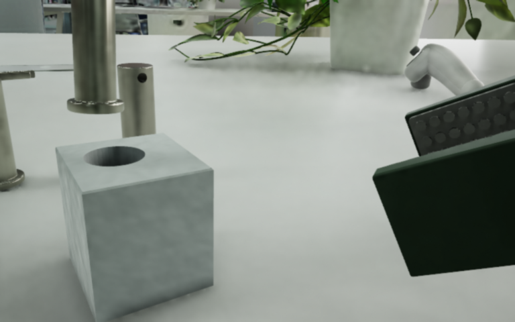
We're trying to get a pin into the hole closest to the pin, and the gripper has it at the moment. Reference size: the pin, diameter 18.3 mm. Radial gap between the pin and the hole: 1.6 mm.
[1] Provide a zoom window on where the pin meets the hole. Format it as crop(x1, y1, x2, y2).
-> crop(0, 0, 230, 230)
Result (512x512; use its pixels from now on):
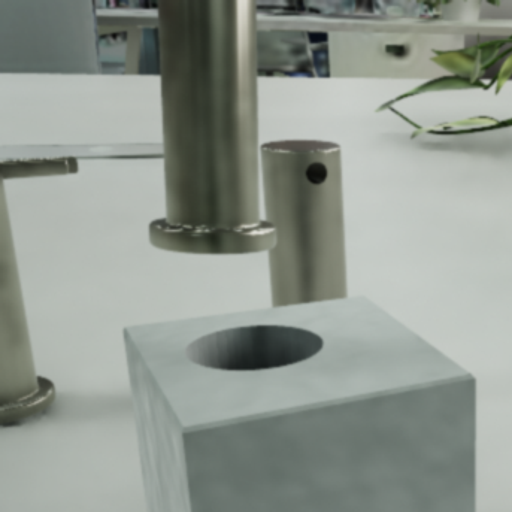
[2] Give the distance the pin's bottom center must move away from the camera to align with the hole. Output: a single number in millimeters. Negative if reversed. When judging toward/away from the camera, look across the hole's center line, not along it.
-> 1.4
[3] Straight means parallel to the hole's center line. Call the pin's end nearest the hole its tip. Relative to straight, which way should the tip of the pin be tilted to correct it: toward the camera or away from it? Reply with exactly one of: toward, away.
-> away
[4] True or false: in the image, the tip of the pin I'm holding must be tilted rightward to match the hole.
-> True
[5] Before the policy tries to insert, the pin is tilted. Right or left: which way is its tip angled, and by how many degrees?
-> Left, 3.5 degrees
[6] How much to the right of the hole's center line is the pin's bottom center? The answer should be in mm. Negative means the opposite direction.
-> -4.8
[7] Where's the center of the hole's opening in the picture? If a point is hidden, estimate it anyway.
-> (255,346)
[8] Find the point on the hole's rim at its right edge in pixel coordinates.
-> (323,341)
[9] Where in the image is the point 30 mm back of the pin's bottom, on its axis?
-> (208,41)
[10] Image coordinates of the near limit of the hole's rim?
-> (258,369)
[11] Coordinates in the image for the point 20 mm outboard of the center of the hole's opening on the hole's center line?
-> (245,225)
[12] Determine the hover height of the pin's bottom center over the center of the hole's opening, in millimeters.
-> 17.4 mm
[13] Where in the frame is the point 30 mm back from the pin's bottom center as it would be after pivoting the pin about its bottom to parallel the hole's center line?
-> (194,40)
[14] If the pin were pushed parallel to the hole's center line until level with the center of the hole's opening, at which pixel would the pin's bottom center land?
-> (224,351)
